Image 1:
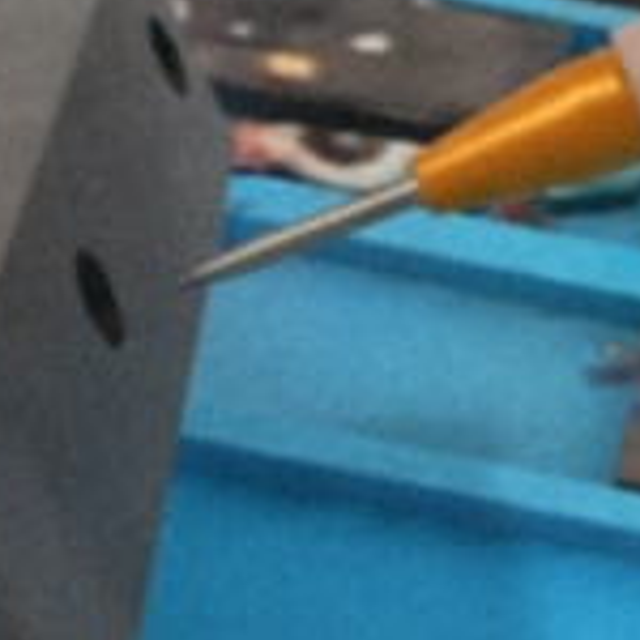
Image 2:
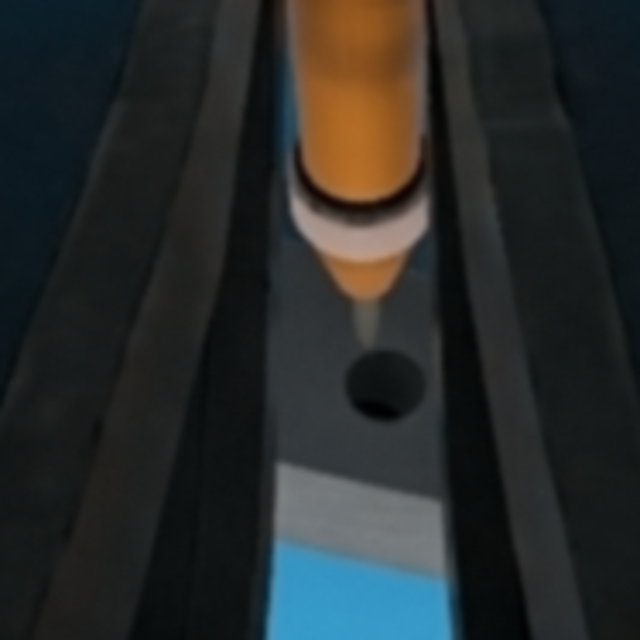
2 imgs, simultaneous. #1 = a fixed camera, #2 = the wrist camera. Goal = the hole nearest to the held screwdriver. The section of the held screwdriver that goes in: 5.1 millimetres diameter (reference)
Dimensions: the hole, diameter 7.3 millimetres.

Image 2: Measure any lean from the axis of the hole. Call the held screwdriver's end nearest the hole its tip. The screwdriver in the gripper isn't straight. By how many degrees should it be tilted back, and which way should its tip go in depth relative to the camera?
1.6°, tip away from the camera

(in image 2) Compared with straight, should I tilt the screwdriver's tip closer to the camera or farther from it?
Farther from the camera.

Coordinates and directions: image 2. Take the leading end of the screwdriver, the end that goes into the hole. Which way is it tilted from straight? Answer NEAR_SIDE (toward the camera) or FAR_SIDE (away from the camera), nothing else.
NEAR_SIDE

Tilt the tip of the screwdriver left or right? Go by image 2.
Left

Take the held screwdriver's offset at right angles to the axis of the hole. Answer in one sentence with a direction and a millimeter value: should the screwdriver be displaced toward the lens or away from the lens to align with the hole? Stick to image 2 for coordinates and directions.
It should be displaced 2.2 mm toward the lens.

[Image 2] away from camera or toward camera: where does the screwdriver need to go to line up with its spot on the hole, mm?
toward camera, 2.2 mm

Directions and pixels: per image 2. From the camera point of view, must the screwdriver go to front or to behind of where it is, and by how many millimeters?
To front, 2.2 mm

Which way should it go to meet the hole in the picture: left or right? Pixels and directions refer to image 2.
Right

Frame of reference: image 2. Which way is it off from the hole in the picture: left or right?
Left
